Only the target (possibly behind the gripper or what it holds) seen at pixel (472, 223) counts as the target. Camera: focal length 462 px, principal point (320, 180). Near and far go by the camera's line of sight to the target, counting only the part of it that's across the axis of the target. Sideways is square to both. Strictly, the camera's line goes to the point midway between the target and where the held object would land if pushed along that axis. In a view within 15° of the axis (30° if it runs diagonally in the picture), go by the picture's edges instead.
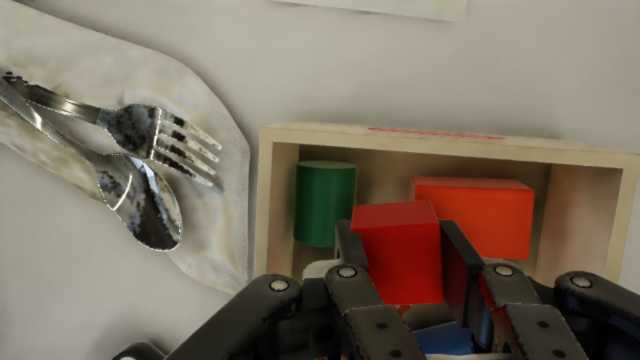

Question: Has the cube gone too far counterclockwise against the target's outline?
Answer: Yes
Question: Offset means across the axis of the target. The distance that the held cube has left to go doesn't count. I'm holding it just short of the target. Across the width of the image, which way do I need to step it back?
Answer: To the right.
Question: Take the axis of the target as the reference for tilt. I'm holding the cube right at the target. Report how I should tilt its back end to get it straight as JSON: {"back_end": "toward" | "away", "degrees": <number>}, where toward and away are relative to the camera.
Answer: {"back_end": "toward", "degrees": 4}
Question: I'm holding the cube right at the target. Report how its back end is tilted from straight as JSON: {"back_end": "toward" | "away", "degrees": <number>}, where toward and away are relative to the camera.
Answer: {"back_end": "away", "degrees": 4}
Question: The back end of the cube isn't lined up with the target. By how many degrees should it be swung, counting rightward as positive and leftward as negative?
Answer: +2°
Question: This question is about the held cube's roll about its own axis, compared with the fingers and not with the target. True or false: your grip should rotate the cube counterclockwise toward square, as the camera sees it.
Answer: False
